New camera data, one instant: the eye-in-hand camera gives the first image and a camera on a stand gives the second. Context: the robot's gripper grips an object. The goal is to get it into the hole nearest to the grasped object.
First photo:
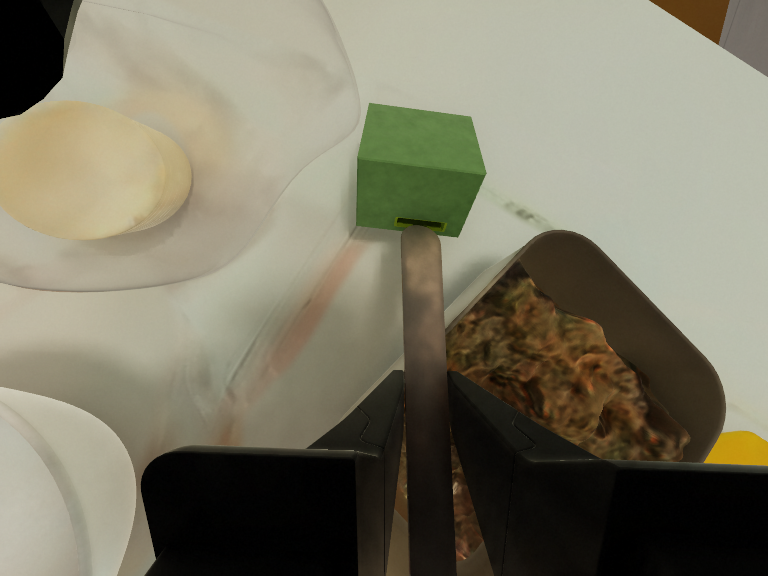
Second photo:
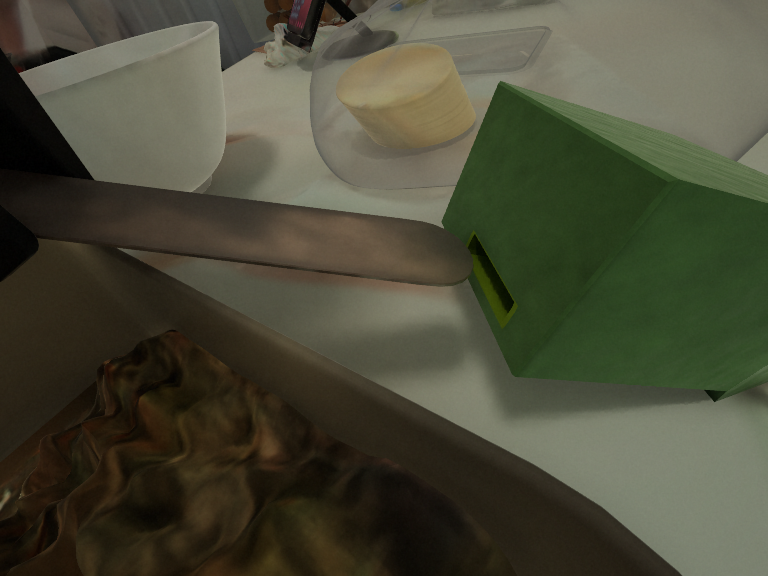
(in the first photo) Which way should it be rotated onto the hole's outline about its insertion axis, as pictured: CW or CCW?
CCW
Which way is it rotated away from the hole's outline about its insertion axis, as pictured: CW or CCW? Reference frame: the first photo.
CW
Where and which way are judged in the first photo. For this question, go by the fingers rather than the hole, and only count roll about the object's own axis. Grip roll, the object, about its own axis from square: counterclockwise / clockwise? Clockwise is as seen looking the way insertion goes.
clockwise
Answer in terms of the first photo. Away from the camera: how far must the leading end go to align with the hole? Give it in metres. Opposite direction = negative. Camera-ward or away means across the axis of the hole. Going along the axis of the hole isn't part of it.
0.004
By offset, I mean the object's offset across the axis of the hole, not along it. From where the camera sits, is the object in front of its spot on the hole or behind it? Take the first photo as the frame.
in front
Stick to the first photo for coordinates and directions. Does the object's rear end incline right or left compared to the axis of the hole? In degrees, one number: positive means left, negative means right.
0
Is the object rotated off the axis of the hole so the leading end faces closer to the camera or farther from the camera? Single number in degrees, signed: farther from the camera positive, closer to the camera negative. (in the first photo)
-2
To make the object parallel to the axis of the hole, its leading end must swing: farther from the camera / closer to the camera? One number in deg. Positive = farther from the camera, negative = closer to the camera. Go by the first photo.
2
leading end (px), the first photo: (420, 226)
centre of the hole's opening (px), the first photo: (420, 224)
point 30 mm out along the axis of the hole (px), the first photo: (421, 266)
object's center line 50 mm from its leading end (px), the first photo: (423, 308)
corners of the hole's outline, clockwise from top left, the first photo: (397, 217), (445, 223), (442, 231), (396, 226)
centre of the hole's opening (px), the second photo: (486, 274)
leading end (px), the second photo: (470, 256)
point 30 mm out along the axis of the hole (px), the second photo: (359, 255)
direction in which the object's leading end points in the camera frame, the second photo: [0.97, 0.09, 0.24]
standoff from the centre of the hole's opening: 0.005 m
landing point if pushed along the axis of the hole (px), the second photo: (492, 259)
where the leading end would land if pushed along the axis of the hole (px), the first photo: (420, 219)
